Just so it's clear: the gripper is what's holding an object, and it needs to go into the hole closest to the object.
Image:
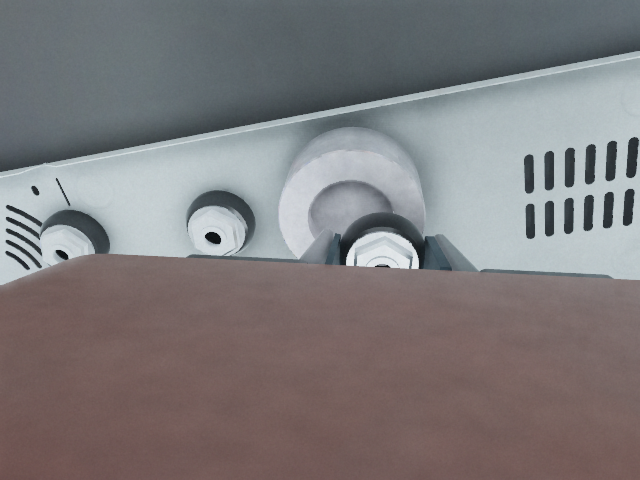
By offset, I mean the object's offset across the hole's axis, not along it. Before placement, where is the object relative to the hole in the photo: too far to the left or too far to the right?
It's too far to the right.
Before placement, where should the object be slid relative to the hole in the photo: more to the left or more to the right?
It should be slid more to the left.
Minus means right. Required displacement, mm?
11.2 mm
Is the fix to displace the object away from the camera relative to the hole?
No
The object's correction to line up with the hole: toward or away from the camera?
Toward
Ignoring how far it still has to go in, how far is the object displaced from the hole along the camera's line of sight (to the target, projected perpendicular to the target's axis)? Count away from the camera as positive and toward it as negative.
+4.6 mm
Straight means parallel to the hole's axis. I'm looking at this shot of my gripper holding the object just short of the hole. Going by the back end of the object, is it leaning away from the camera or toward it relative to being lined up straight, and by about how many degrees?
Toward the camera, 3°
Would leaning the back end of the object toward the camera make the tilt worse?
Yes
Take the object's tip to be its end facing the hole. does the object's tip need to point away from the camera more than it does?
no
